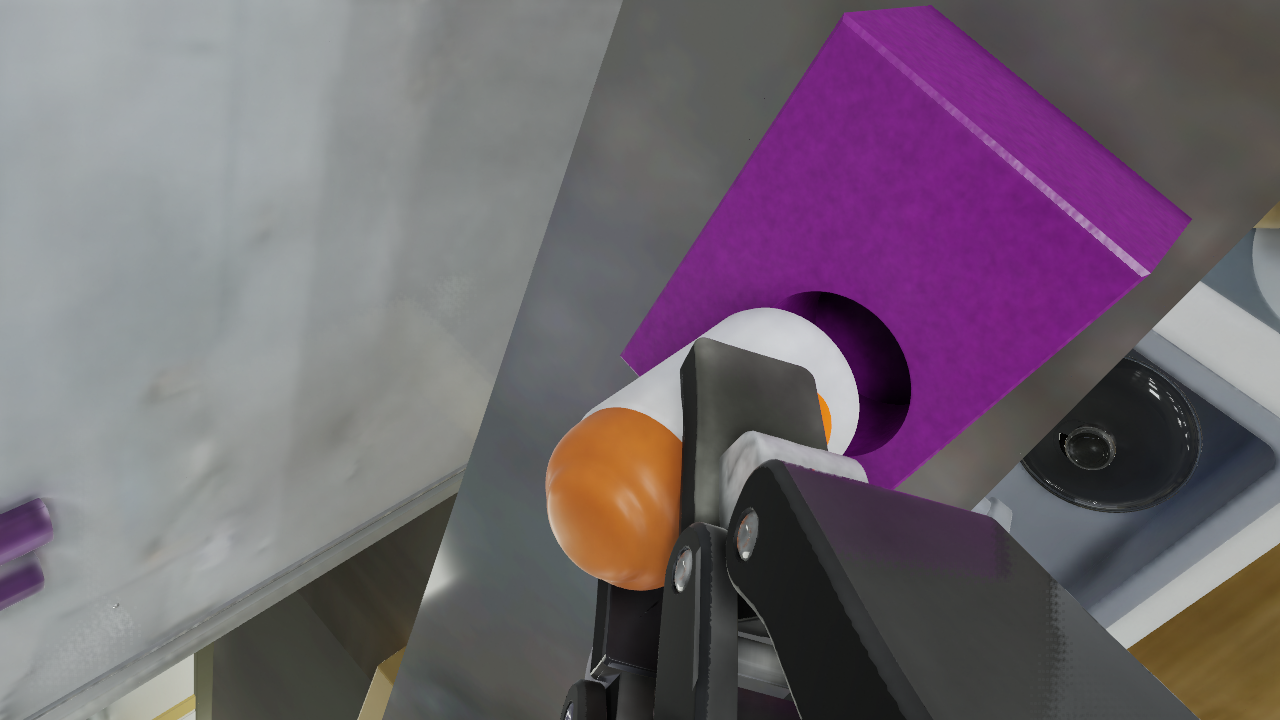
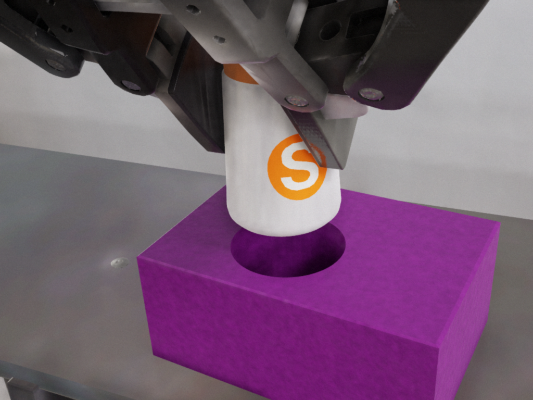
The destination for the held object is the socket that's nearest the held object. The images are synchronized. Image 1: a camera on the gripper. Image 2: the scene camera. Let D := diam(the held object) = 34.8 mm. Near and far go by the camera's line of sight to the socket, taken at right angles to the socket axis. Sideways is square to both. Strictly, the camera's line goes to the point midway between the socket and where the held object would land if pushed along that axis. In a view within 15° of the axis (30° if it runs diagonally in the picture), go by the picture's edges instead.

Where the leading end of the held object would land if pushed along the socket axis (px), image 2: (285, 235)
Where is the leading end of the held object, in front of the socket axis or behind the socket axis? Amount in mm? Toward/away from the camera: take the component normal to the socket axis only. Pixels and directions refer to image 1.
3.4 mm behind
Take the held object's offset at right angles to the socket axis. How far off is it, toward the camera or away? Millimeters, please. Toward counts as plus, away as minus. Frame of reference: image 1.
-3.4 mm
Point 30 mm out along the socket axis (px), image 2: (284, 155)
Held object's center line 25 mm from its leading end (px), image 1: (712, 438)
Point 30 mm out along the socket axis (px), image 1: (746, 433)
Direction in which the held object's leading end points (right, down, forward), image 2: [0.06, 0.87, 0.50]
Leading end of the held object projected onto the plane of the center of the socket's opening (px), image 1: (805, 371)
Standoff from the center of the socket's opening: 9.3 mm
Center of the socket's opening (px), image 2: (287, 243)
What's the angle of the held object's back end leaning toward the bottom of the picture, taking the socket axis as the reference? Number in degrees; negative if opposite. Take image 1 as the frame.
1
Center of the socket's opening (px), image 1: (825, 376)
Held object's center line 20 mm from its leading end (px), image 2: (281, 151)
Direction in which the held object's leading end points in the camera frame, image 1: [0.61, -0.34, 0.71]
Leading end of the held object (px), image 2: (284, 210)
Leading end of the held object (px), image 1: (782, 387)
